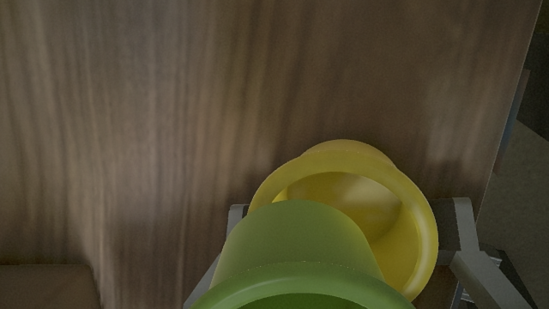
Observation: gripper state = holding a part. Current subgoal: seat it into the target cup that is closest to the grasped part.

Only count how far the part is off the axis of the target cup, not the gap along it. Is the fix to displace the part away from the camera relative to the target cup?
No

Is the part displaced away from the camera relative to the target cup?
Yes

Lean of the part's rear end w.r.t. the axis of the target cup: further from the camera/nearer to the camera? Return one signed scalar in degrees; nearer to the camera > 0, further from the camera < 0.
-1
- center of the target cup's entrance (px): (337,245)
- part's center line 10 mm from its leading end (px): (297,290)
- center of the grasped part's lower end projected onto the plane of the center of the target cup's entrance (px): (301,243)
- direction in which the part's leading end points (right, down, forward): [0.02, -0.36, 0.93]
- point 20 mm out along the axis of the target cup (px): (332,286)

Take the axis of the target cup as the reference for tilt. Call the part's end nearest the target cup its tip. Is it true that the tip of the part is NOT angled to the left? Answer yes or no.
no
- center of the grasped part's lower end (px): (295,265)
